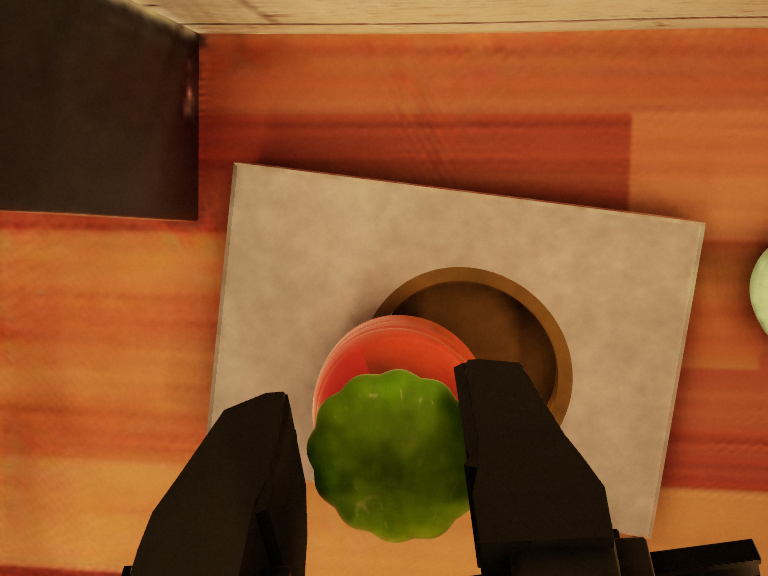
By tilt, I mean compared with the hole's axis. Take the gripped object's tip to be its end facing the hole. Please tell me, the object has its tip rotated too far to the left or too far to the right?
Too far to the left.

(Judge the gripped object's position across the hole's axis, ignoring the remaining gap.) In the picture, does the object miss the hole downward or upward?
It misses downward in the picture.

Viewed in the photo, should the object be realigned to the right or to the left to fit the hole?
Right

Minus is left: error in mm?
-12.8 mm

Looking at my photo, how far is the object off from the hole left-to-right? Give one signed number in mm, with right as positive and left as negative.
-12.8 mm
